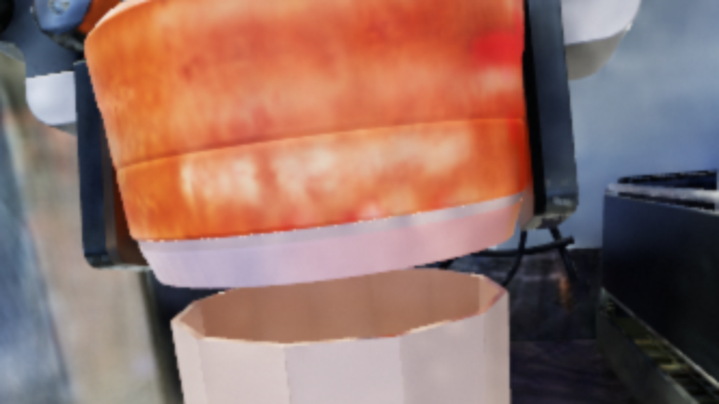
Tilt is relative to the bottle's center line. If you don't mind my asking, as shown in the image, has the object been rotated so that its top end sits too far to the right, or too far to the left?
Its top end sits 2° too far to the left.
